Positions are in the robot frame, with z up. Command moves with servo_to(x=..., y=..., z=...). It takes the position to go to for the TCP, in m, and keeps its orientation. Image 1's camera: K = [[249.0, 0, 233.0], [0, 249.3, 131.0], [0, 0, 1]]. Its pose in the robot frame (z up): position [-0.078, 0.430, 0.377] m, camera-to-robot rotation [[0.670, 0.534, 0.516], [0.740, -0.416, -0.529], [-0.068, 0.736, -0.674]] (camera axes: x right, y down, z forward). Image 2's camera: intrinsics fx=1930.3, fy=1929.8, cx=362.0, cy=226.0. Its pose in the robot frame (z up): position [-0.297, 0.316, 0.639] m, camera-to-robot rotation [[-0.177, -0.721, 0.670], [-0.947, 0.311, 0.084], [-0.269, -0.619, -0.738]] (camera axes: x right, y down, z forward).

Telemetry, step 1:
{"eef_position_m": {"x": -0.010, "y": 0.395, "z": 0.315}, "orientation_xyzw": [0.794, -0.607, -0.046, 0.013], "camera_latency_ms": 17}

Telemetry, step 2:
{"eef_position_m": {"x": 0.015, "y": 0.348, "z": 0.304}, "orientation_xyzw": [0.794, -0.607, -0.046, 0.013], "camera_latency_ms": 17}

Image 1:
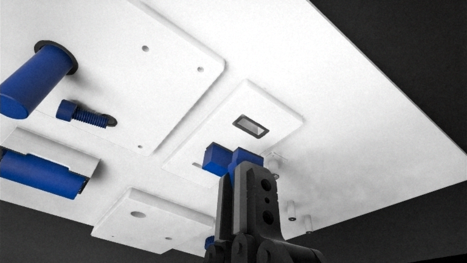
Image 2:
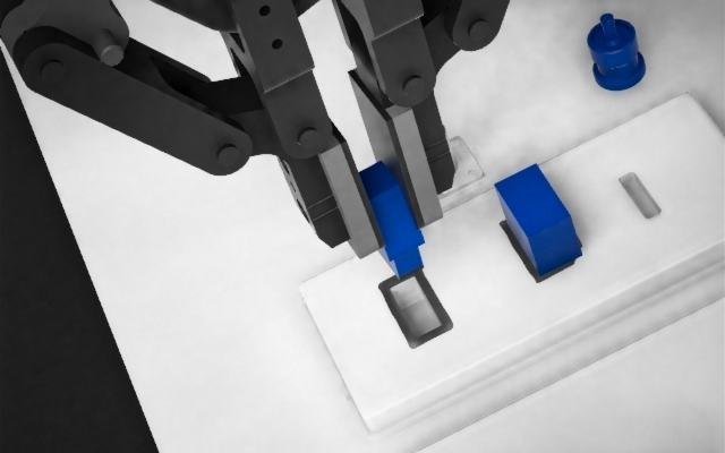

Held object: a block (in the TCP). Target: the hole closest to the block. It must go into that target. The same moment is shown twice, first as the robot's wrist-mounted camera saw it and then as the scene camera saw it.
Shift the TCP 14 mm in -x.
servo_to(x=0.001, y=0.348, z=0.304)
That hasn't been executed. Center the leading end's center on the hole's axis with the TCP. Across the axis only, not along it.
servo_to(x=0.016, y=0.349, z=0.304)
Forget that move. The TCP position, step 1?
{"x": -0.010, "y": 0.395, "z": 0.315}
